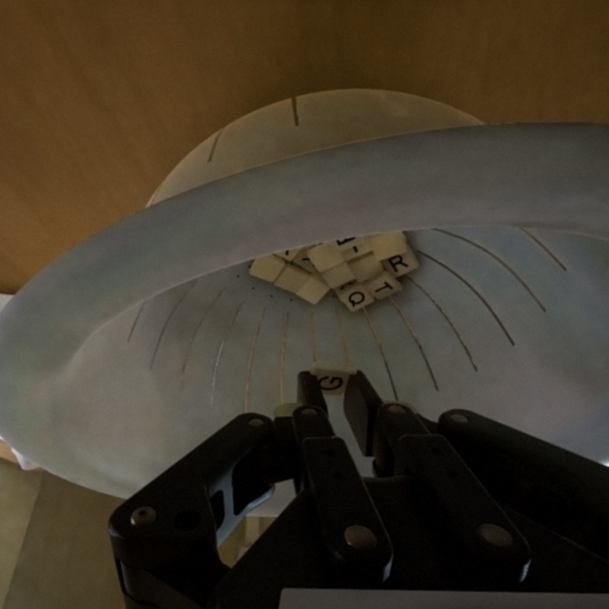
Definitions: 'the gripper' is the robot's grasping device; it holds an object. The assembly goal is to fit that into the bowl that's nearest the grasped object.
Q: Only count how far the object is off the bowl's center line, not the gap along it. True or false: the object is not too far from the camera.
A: True
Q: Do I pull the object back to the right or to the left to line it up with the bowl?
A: right
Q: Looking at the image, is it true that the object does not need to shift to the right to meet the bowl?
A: No
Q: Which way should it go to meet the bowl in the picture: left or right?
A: Right
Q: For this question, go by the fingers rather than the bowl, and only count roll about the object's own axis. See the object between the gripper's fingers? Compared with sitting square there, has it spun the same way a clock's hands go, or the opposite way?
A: It has spun the same way as a clock's hands, by 12°.
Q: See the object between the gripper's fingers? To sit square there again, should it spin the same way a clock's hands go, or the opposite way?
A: It should spin the opposite way to a clock's hands, by 12°.
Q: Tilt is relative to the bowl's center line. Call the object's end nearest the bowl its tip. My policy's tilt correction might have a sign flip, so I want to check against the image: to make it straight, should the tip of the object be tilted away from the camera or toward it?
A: The tip should be tilted toward the camera.
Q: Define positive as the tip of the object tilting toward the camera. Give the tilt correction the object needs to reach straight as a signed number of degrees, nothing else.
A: 6
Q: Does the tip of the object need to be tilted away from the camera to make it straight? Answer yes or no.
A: no
